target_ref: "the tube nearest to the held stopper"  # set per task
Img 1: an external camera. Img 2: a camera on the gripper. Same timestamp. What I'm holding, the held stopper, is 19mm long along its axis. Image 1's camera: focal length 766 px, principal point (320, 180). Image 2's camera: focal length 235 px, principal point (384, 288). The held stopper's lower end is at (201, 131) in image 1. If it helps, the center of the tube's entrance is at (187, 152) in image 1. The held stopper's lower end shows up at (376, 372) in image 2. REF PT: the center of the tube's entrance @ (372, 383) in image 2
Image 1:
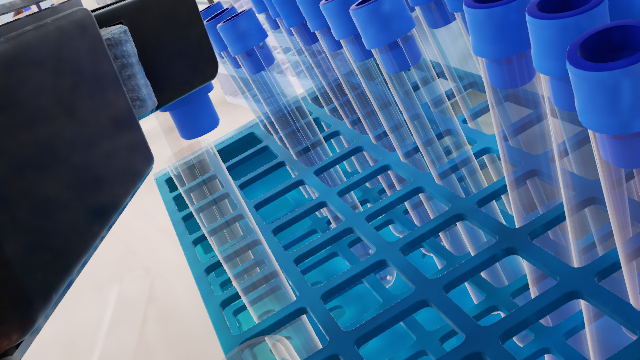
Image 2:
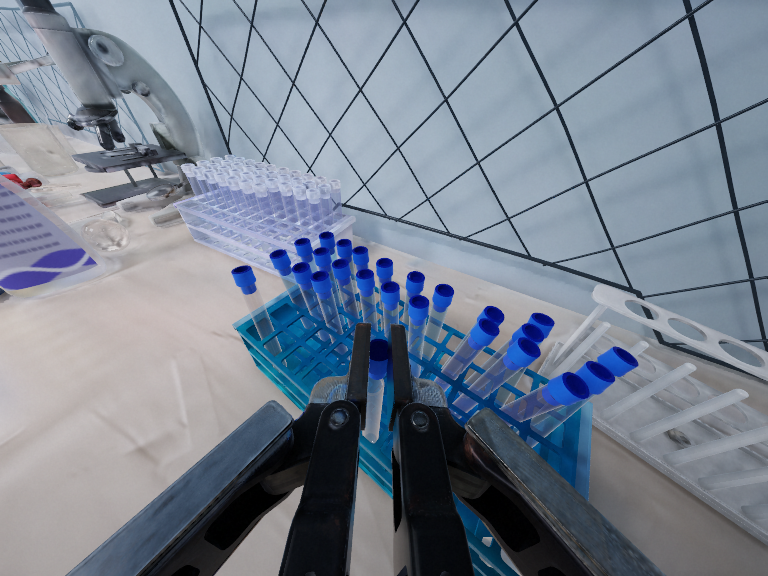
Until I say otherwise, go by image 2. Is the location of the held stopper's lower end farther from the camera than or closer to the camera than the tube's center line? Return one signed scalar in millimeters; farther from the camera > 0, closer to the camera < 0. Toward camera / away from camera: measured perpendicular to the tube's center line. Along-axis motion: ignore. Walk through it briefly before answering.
Image 2: lower end at (376, 372), tube at (372, 383)
Image 1: lower end at (201, 131), tube at (187, 152)
Let g be the gap along the axis, d the offset away from image 2's camera, and s the offset to the right in image 2
s ≈ 1.8 mm
In image 2 it looks 5.5 mm out along the axis: 0.44 g + 0.9 d - 0.01 s = 5.5
In image 1 it looks 2.6 mm out along the axis: 0.96 g + 0.17 d - 0.23 s = 2.6
Solving: g = 2.2 mm, d = 5.0 mm
Answer: +5.0

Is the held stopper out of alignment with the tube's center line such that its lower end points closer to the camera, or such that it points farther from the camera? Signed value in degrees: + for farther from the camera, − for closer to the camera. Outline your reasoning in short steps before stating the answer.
If it were straight, the held stopper would be seen about 28° from end-on
It's seen about 32° from end-on
Its back end leans 32 - 28 = 4° farther from the camera, so its lower end points closer to the camera
Answer: -4

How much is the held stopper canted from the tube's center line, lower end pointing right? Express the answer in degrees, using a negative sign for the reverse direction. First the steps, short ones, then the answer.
Lower end at (376, 372)
10 mm back along its center line: (377, 360)
If it were straight, that would be at (377, 361)
The difference has a component of 0.2 px right
At about 2.04 px/mm, that's 0.2 / 2.04 = 0.1 mm
Its back end leans asin(0.1 / 10) = 1° that way, so its lower end points left
Answer: -1
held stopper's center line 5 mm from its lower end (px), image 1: (192, 111)
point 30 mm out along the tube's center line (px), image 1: (121, 34)
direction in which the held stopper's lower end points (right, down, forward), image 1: [0.36, 0.86, 0.35]
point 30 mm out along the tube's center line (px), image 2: (374, 350)
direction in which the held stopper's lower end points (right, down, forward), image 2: [-0.06, 0.79, 0.61]
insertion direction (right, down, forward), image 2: [-0.05, 0.74, 0.67]
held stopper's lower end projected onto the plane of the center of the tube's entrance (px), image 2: (376, 374)
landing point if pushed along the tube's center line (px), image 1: (206, 139)
